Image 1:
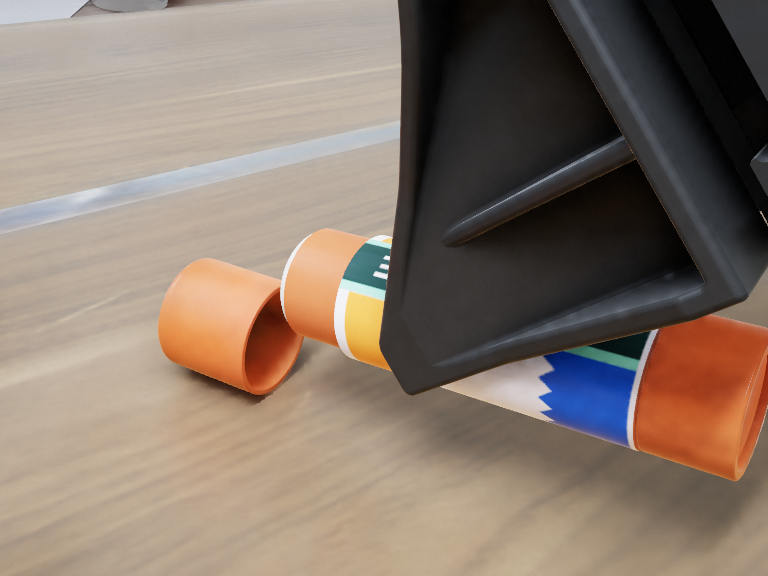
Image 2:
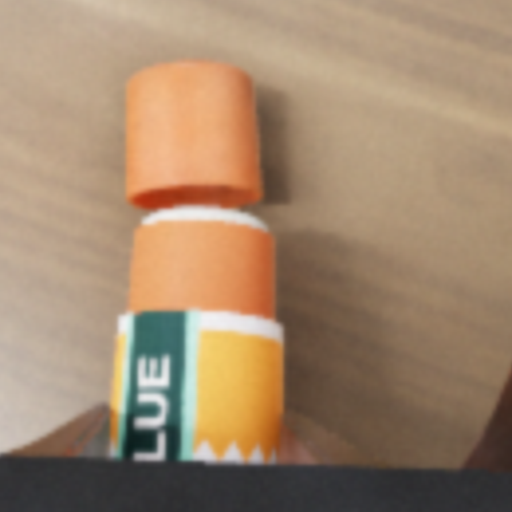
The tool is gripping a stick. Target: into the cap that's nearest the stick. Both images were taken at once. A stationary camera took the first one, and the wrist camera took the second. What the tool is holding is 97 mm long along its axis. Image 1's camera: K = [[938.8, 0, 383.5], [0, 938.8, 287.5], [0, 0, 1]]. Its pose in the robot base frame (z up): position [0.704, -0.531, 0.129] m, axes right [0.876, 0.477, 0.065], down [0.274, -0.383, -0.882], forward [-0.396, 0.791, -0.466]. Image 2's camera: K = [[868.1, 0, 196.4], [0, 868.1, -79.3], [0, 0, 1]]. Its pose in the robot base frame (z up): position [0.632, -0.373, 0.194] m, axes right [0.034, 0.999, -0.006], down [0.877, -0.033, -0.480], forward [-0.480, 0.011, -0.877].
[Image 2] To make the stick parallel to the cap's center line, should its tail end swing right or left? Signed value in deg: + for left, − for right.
-5
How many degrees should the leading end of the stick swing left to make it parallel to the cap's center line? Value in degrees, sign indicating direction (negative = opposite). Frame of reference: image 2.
5
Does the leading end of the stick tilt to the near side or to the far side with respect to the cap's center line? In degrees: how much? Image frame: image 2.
5 deg to the far side
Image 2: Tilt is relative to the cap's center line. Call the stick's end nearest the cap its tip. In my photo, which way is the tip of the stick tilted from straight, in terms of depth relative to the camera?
Away from the camera
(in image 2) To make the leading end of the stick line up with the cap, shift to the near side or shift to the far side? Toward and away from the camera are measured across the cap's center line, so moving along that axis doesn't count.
Far side
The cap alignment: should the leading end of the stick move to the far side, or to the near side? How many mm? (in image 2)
17.3 mm to the far side
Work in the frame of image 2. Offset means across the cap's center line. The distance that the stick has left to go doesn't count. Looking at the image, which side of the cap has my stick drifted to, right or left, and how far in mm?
Right, 1.8 mm
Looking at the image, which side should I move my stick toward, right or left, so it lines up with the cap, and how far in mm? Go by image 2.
Left, 1.8 mm
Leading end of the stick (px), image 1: (309, 280)
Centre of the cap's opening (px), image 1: (276, 339)
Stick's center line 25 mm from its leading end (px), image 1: (403, 306)
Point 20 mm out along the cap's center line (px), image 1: (349, 365)
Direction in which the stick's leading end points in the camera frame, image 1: [-0.84, -0.23, 0.50]
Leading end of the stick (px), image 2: (204, 223)
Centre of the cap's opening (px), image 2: (194, 199)
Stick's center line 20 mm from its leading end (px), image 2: (199, 346)
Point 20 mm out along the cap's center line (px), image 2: (197, 307)
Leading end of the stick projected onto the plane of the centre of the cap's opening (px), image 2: (203, 180)
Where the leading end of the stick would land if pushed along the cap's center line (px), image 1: (281, 271)
